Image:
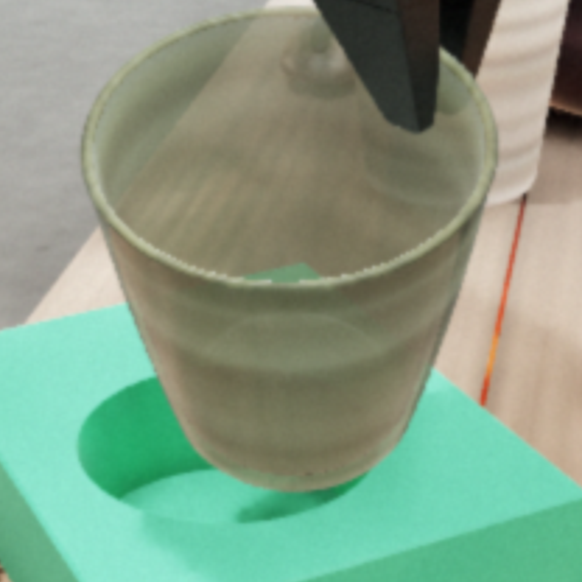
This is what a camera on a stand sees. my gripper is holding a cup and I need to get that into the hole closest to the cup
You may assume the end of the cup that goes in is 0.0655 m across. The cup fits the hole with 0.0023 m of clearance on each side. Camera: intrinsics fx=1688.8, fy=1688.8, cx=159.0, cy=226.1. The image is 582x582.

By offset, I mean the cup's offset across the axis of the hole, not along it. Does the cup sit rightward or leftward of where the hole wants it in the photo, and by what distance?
Rightward, 15.4 mm
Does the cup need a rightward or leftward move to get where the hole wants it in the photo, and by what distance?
Leftward, 15.4 mm
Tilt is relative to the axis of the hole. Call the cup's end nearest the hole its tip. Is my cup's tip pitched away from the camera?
Yes.
